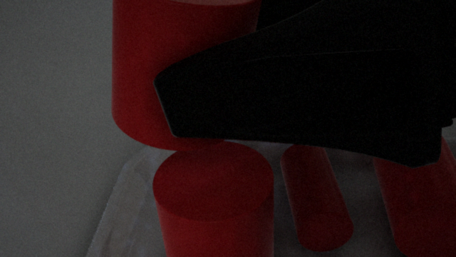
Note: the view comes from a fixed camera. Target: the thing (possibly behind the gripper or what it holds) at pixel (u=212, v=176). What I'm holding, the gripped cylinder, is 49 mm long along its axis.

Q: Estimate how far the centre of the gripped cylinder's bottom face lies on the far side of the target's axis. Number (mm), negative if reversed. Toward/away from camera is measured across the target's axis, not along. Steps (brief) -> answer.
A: Lower end at [175, 112], target at [212, 176]
Gap along the axis ≈ 22.5 mm
Pushed straight on, it lands at [182, 160]
Its miss has a component of 19.9 px farther from the camera
Scale that way ≈ 1.7 px/mm
Offset = 19.9 / 1.7 = 11.7 mm
Answer: 11.7

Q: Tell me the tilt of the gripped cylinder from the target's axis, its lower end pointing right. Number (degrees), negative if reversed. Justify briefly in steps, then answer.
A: Lower end at [175, 112]
30 mm back along its center line: [183, 35]
If it were straight, that would be at [164, 35]
The difference has a component of 19.5 px right
At about 3.11 px/mm, that's 19.5 / 3.11 = 6.3 mm
Its rear end leans asin(6.3 / 30) = 12° that way, so its lower end points left
Answer: -12
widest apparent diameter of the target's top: 122 px
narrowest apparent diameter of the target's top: 81 px
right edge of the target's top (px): [272, 168]
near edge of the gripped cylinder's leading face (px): [178, 151]
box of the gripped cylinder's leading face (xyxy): [111, 80, 236, 151]
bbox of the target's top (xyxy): [151, 140, 273, 222]
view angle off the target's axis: 49°
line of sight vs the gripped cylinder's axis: 56°
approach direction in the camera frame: [0.06, 0.81, 0.58]
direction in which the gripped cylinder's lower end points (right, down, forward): [-0.15, 0.81, 0.57]
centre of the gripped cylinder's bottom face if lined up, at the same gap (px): [207, 127]
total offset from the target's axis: 15.8 mm
